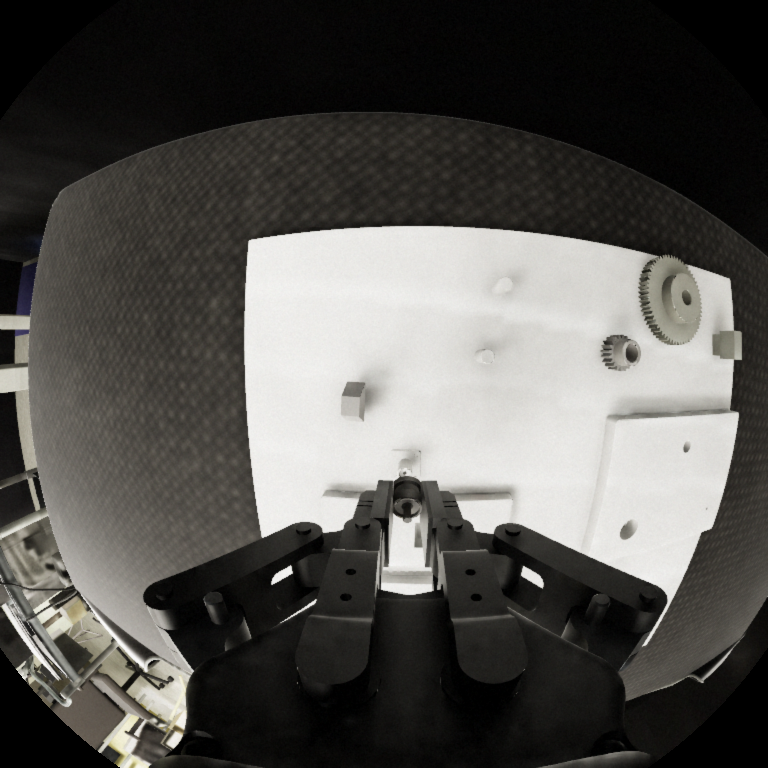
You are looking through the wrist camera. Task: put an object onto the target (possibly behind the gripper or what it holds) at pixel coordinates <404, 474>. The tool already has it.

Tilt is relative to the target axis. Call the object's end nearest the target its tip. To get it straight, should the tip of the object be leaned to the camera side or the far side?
Lean it 16° to the far side.
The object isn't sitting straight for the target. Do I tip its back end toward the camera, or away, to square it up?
Toward
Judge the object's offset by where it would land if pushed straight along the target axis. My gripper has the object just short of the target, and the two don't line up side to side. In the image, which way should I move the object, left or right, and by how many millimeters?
Left, 2 mm
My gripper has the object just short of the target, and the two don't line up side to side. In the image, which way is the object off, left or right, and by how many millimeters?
Right, 2 mm
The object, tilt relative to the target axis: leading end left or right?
left
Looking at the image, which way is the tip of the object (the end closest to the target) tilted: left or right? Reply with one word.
left
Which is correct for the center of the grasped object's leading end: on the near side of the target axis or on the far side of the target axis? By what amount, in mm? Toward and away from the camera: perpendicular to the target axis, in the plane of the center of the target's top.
near side, 3 mm
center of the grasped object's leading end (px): [406, 487]
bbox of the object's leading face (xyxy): [391, 475, 422, 498]
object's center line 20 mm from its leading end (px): [407, 517]
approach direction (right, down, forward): [0.09, -0.10, 0.99]
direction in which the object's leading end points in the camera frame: [0.05, -0.36, 0.93]
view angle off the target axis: 22 degrees
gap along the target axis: 24 mm
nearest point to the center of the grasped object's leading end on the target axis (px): [403, 492]
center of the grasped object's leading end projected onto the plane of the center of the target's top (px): [407, 469]
